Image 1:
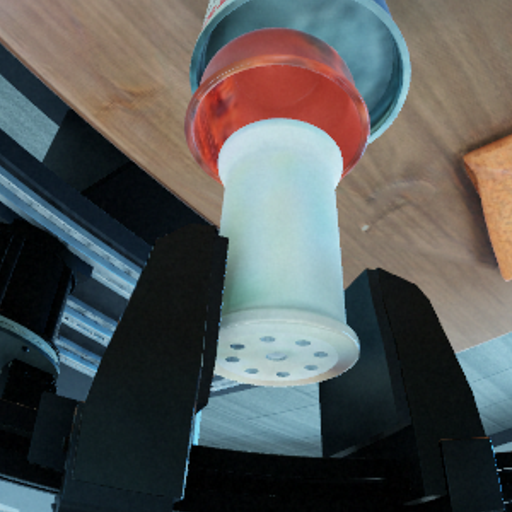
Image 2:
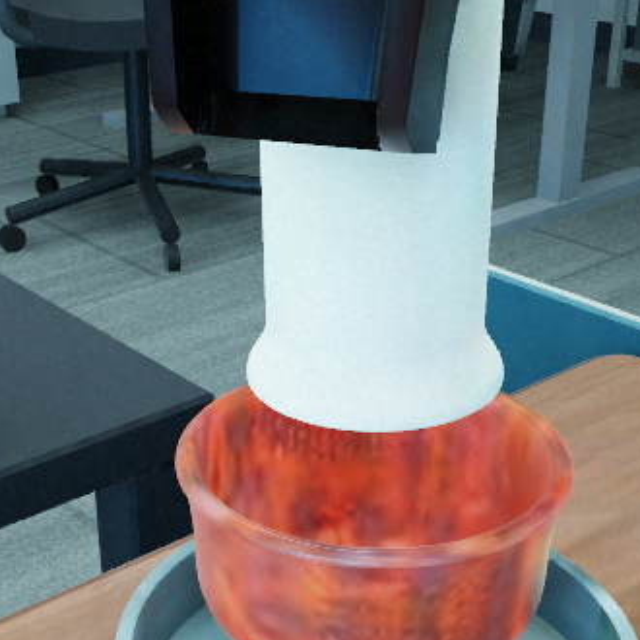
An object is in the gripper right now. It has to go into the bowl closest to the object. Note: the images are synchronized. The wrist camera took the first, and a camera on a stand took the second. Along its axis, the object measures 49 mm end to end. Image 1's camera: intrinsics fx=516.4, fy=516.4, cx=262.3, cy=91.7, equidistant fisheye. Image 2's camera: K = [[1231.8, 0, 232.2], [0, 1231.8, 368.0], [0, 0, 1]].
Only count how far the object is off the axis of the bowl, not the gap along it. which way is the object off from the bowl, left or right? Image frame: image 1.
right
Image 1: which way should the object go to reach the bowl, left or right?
left
